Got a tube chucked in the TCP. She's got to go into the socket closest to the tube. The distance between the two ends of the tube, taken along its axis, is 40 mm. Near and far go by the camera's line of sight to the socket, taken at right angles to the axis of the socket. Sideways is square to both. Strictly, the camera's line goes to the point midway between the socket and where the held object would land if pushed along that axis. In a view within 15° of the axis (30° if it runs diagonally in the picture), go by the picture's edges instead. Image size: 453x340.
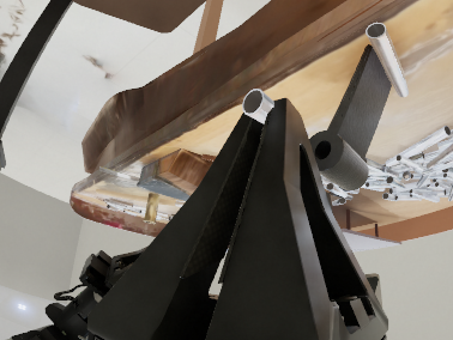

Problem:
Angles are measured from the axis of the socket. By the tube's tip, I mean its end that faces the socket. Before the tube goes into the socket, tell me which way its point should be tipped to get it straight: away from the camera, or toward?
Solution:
Toward
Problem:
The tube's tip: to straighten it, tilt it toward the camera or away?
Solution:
Toward, by 10°.
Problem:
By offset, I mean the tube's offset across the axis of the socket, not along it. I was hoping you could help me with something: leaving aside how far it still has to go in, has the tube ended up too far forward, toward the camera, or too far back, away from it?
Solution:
back
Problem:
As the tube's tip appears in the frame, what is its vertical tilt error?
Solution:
Tip tilted up
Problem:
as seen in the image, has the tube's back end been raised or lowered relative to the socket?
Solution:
it's been lowered.
